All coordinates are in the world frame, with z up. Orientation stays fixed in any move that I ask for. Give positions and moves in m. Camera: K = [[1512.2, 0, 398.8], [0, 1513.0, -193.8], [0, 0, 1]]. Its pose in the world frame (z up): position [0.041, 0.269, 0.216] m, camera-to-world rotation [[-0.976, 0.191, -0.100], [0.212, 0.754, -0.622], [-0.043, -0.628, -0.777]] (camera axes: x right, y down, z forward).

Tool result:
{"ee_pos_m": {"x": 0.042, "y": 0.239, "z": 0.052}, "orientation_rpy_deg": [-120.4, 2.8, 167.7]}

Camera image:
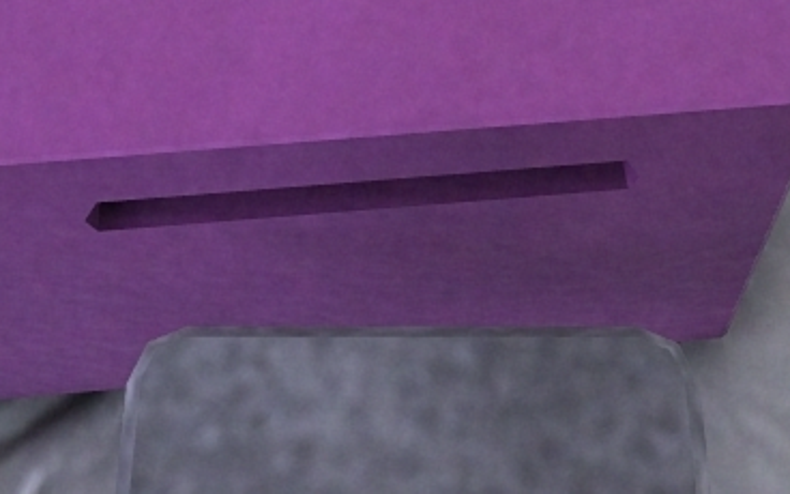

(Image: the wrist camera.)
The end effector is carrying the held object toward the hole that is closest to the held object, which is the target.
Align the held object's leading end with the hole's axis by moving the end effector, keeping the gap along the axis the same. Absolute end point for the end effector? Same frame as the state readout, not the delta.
{"x": 0.046, "y": 0.238, "z": 0.054}
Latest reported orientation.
[-120.4, 2.8, 167.7]
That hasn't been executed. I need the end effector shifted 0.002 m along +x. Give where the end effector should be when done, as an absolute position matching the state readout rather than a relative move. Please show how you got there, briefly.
Now at {"x": 0.042, "y": 0.239, "z": 0.052}
Move by {"x": 0.002, "y": 0.000, "z": 0.000}
x: 0.042 + 0.002 = 0.044
y: 0.239 + 0.000 = 0.239
z: 0.052 + 0.000 = 0.052
Final answer: {"x": 0.044, "y": 0.239, "z": 0.052}
